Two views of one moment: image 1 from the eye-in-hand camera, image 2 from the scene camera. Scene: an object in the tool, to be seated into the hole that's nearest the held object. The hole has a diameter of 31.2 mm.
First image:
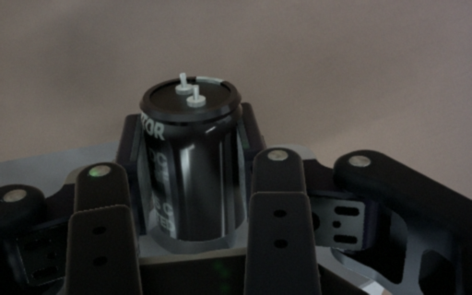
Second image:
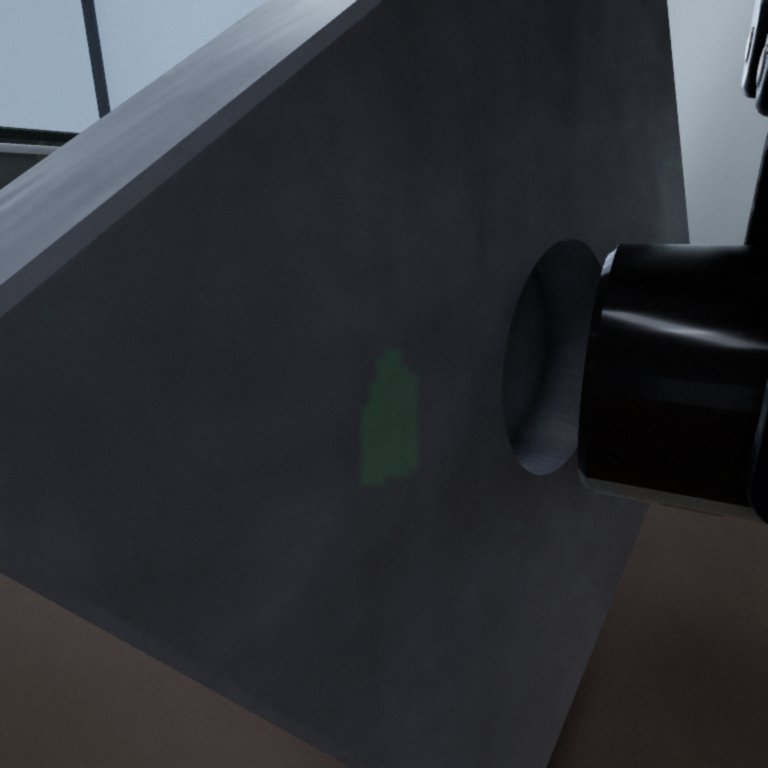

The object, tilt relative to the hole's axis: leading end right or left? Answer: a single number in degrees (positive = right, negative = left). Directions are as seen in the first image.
15
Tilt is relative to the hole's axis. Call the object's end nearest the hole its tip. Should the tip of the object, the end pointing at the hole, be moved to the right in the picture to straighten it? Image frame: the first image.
No
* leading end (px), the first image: (201, 215)
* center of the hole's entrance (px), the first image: (192, 227)
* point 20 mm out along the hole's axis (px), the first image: (204, 179)
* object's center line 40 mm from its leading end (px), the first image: (191, 106)
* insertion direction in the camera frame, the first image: [-0.22, 0.84, 0.49]
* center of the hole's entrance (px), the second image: (563, 359)
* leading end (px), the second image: (598, 368)
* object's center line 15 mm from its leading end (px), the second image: (738, 382)
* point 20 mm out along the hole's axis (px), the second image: (736, 381)
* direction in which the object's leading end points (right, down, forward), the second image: [-0.89, -0.12, 0.44]
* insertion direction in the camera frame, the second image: [-0.74, -0.15, 0.65]
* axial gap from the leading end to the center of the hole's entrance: 5 mm
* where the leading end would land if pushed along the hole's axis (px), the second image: (557, 362)
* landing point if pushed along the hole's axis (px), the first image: (198, 227)
